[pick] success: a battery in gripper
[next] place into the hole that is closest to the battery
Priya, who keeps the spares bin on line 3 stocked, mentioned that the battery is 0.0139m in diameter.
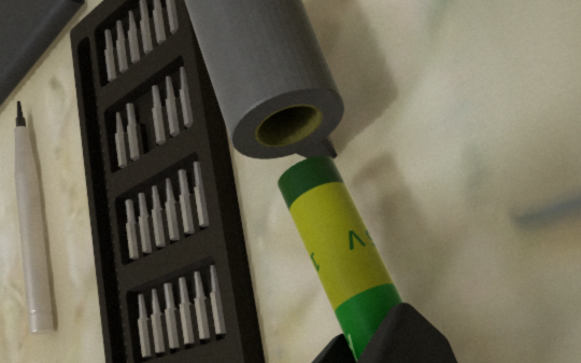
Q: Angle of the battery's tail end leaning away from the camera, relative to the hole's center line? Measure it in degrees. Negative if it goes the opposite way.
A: 0

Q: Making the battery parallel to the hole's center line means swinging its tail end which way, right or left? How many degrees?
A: left, 4 degrees

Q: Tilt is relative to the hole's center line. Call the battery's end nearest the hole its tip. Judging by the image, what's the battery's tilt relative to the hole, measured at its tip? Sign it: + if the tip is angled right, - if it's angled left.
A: -4°

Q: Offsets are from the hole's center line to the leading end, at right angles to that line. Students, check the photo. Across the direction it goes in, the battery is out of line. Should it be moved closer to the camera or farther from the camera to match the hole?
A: Closer

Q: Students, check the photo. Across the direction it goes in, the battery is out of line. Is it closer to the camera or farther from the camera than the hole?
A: Farther

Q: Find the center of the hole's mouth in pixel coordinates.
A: (289, 126)

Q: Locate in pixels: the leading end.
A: (305, 172)

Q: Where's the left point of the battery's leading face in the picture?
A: (277, 185)

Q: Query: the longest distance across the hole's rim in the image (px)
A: 66 px

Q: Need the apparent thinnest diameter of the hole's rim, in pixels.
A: 34 px

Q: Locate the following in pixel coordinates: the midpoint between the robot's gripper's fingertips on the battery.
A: (389, 336)

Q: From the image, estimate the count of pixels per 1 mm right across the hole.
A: 4.4

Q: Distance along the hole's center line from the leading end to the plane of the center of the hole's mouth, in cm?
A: 1.1 cm

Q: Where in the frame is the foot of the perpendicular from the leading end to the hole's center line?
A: (304, 168)

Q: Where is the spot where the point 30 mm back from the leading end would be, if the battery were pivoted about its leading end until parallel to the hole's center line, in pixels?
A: (350, 294)

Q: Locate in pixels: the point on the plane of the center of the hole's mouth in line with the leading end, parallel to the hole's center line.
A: (290, 131)

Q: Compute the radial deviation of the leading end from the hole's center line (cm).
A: 0.2 cm
